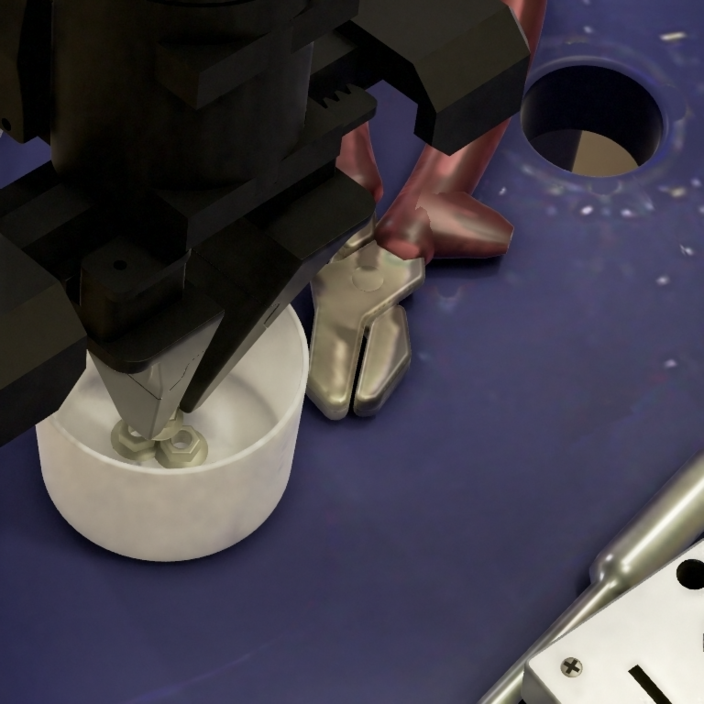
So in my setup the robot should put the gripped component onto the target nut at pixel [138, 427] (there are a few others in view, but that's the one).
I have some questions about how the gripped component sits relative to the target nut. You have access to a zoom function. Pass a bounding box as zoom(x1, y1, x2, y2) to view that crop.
zoom(90, 340, 230, 480)
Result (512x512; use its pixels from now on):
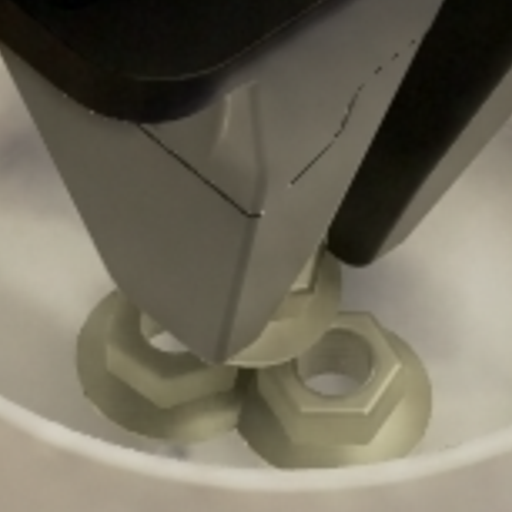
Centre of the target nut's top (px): [177, 318]
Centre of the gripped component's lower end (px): [241, 277]
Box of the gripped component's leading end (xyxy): [143, 188, 338, 367]
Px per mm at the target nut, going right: 14.5
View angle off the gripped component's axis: 32 degrees
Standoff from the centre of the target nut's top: 4.3 mm
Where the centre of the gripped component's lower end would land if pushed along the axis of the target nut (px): [240, 312]
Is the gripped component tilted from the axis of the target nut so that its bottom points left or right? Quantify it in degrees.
Left, 13 degrees
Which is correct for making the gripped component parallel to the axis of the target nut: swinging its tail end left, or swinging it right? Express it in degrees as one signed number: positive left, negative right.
13
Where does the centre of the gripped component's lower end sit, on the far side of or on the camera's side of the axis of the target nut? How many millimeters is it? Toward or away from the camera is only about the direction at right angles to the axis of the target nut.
Far side, 0.6 mm
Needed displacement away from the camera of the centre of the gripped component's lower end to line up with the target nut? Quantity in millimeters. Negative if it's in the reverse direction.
-0.6
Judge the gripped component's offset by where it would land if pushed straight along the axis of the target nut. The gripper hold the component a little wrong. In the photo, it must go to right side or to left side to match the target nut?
Left side
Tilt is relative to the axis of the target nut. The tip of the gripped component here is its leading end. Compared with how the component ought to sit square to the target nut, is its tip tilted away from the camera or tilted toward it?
Away from the camera
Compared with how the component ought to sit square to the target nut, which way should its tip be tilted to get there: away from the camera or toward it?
Toward it
